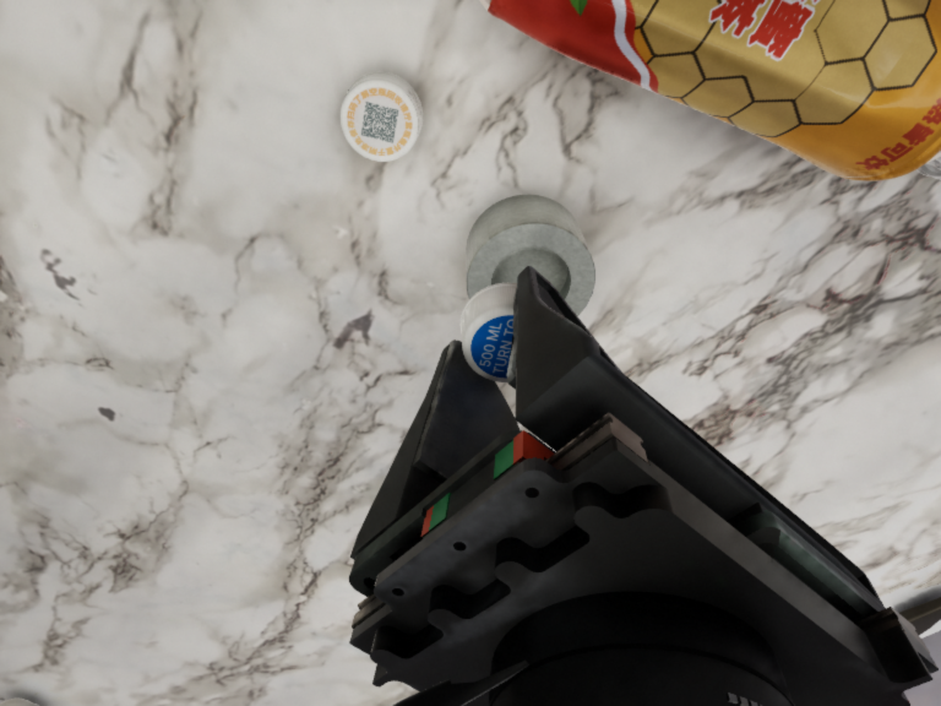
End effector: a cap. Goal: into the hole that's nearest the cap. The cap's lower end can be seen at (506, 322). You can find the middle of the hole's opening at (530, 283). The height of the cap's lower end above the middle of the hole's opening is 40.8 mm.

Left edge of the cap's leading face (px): (461, 330)
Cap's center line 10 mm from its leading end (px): (508, 339)
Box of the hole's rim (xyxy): [491, 246, 570, 317]
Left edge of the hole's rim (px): (491, 290)
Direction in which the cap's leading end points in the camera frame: [-0.01, -0.58, 0.81]
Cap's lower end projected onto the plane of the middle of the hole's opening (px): (499, 268)
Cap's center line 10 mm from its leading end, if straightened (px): (508, 338)
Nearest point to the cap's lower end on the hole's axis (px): (542, 339)

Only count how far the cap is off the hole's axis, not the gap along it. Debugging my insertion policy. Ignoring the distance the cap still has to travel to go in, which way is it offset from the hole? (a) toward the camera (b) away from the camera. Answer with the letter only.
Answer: a

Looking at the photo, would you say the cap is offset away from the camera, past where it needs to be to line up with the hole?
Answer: No

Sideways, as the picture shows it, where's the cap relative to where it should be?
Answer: Too far left

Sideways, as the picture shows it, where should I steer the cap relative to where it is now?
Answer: Further right
